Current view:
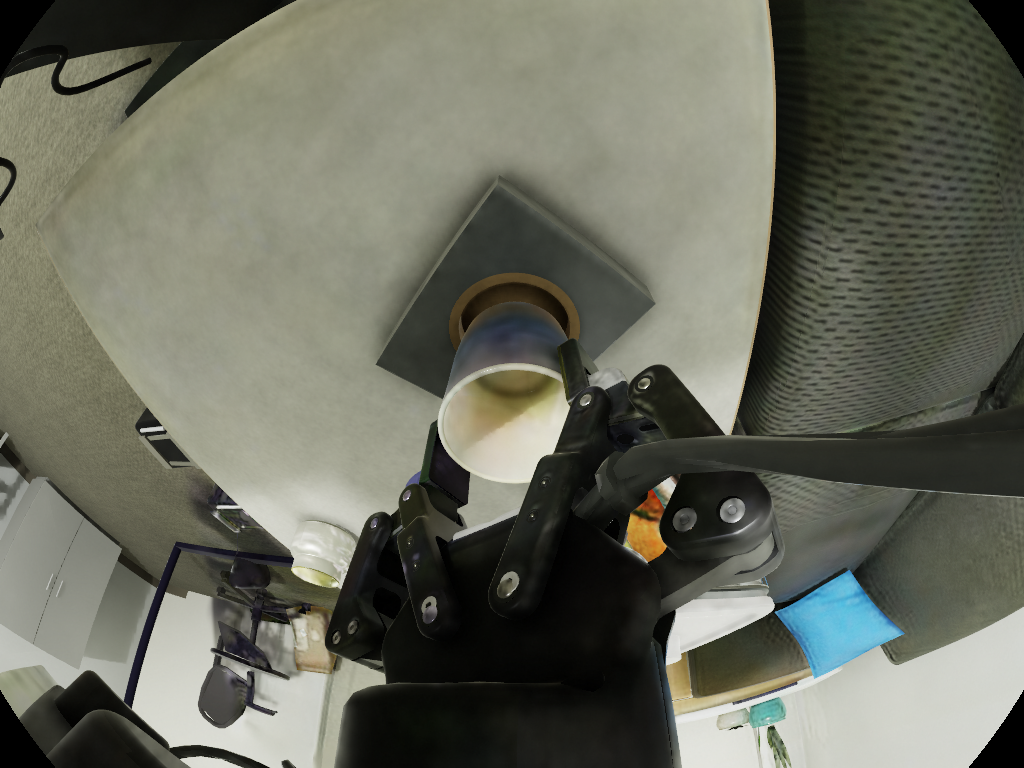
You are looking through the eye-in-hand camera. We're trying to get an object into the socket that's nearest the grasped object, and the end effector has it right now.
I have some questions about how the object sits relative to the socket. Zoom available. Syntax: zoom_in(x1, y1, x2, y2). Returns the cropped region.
zoom_in(370, 220, 650, 500)
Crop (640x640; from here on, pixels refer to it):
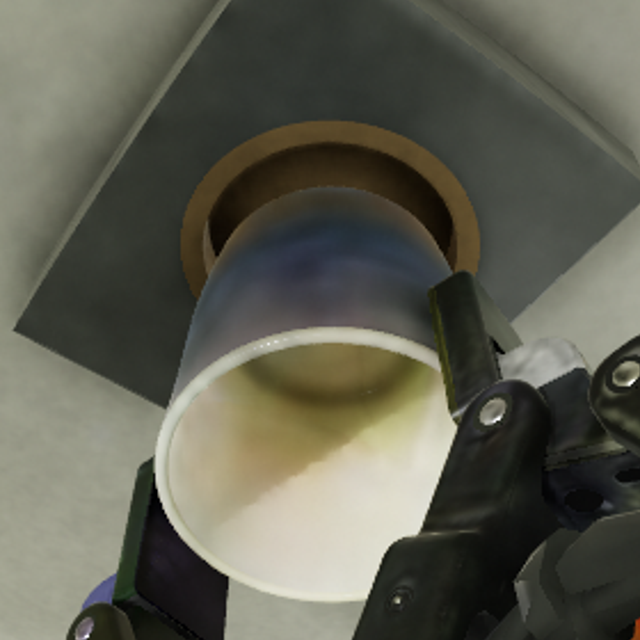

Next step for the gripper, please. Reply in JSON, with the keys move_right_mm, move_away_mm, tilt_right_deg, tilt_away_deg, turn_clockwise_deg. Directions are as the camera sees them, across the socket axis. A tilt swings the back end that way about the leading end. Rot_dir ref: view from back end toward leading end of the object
{"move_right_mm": -0.4, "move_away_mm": -0.3, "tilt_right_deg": -1, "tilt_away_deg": 7, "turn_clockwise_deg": 0}
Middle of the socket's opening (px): (330, 255)
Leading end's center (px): (331, 292)
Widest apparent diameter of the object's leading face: 234 px
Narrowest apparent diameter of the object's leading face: 203 px
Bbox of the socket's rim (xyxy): [203, 143, 457, 351]
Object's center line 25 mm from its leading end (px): (331, 351)
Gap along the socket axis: 14.4 mm
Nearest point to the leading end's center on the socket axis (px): (329, 291)
